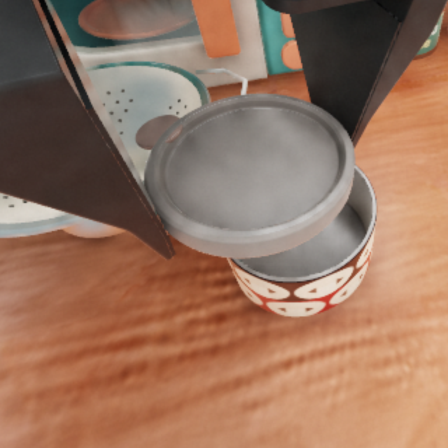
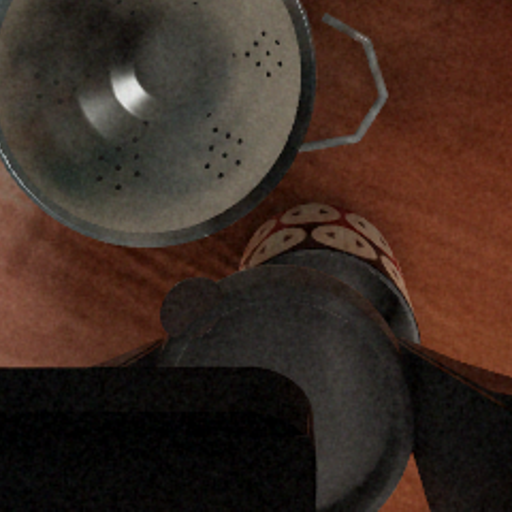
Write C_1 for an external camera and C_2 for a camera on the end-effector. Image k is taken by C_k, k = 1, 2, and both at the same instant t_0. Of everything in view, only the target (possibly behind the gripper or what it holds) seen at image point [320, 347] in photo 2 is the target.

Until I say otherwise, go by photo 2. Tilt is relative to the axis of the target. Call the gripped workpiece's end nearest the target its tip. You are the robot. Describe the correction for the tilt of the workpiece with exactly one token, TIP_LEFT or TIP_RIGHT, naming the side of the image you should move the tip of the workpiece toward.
TIP_RIGHT
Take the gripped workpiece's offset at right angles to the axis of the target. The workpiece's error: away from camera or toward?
Toward the camera.
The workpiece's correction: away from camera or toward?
Away from the camera.
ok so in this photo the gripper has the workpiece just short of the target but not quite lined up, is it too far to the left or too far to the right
too far to the left
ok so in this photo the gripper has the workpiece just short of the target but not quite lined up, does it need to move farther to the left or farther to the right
farther to the right
